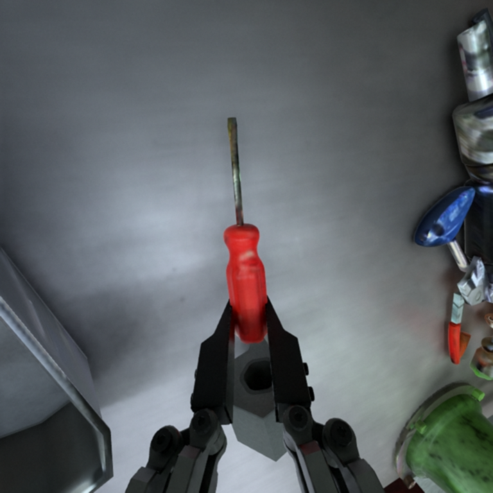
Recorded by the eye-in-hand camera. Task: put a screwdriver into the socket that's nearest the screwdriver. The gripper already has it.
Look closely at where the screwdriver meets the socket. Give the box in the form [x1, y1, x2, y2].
[160, 180, 380, 400]
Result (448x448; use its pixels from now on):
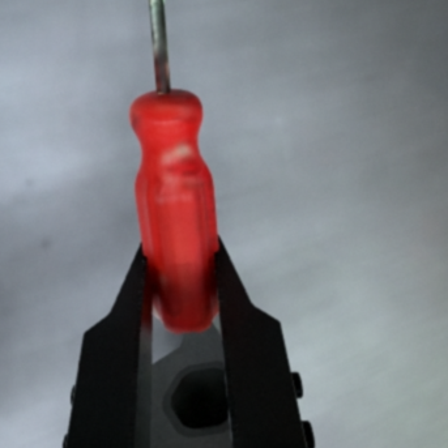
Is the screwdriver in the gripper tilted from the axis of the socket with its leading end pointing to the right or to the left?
Left
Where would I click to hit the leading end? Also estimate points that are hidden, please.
(188, 317)
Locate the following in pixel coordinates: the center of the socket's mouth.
(204, 396)
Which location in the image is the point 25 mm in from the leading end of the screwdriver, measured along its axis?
(180, 244)
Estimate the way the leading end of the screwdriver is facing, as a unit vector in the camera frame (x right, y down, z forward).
[0.10, 0.94, 0.32]
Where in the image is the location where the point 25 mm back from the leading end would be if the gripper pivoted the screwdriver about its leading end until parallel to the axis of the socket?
(169, 246)
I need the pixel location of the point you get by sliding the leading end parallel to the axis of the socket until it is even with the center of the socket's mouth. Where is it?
(209, 394)
